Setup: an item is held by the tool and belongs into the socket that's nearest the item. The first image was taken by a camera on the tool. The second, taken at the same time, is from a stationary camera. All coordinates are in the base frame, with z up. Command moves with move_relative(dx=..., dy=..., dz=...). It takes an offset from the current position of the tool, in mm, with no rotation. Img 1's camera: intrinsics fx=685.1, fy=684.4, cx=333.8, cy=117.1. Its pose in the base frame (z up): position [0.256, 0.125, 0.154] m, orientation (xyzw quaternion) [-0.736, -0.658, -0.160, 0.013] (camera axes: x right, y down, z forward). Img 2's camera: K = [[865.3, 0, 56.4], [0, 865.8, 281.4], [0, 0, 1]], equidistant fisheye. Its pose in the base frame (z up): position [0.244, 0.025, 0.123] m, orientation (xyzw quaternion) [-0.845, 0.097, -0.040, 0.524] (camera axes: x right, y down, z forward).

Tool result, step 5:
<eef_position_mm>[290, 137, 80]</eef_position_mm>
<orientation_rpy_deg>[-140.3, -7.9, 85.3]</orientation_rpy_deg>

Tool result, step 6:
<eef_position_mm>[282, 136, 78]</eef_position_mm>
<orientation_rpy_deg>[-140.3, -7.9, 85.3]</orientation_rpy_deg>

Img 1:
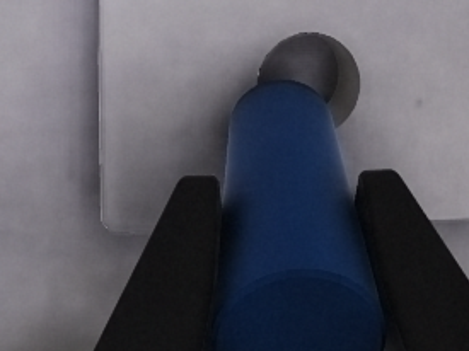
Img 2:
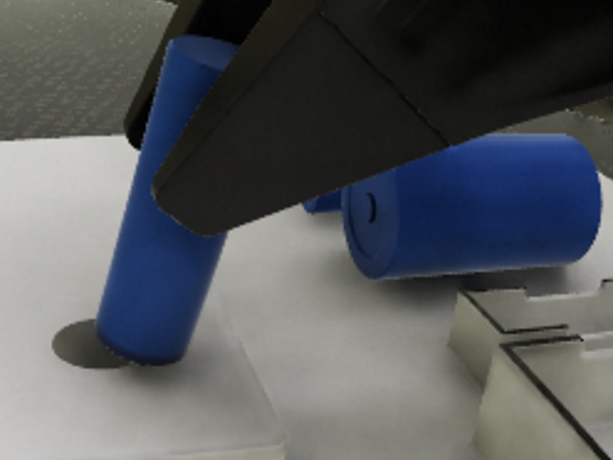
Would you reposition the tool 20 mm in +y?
move_relative(dx=0, dy=20, dz=0)

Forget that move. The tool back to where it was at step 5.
move_relative(dx=8, dy=1, dz=2)
